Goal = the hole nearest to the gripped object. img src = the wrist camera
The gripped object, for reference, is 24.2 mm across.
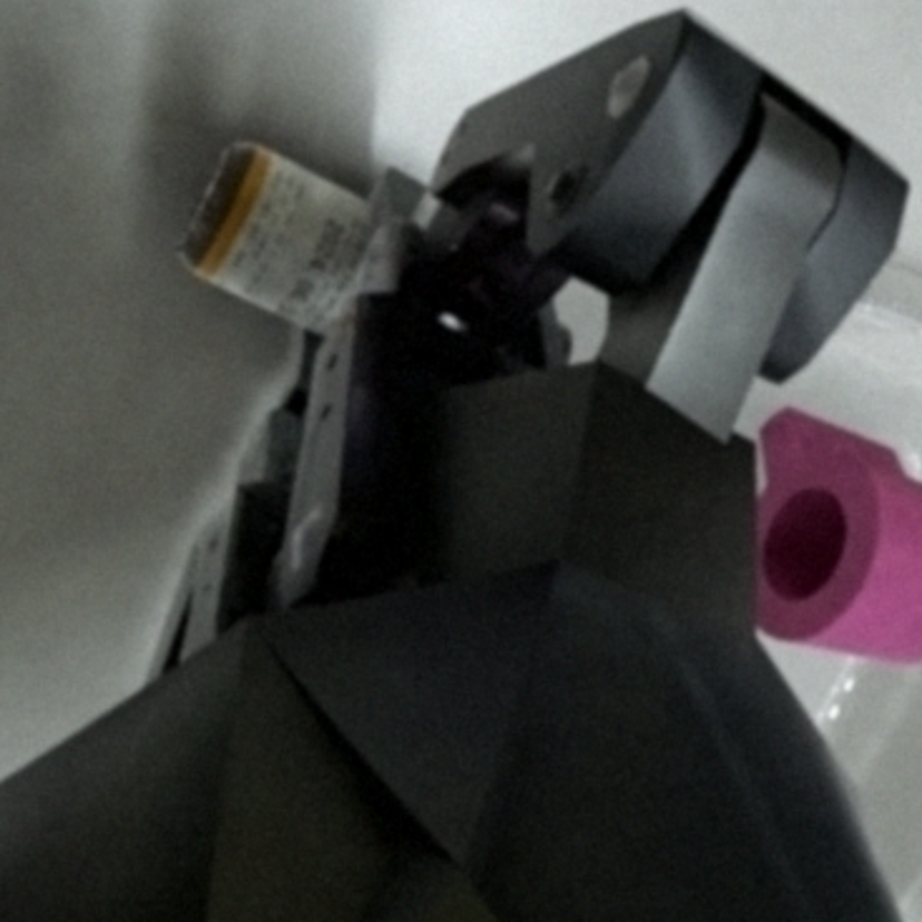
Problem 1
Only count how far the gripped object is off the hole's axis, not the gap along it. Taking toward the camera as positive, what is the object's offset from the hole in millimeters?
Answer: -8.7 mm
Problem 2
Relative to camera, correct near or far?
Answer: Near
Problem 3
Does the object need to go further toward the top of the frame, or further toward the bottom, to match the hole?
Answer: Further toward the bottom
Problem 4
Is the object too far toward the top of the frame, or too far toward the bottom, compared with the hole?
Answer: Too far toward the top
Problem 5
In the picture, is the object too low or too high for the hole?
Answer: It's too high in the picture.
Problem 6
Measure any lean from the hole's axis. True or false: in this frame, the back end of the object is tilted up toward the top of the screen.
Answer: True
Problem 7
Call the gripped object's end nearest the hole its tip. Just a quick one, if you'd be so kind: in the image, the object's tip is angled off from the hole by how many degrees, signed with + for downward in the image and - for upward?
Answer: +4.7°
